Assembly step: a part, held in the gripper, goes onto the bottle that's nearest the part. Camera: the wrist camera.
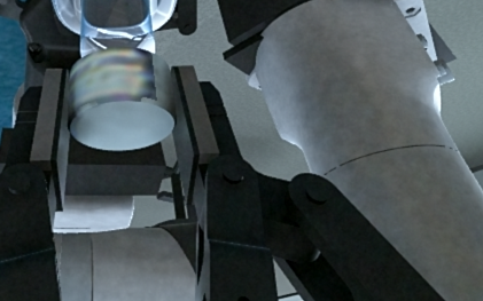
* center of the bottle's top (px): [118, 52]
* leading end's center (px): [120, 77]
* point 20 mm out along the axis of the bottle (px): [120, 104]
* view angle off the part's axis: 57°

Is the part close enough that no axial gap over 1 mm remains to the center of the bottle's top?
no
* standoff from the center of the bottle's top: 8 mm
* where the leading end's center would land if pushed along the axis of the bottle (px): [119, 57]

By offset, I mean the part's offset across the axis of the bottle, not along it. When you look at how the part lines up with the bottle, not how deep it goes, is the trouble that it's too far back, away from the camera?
Yes

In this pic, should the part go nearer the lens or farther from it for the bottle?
Nearer
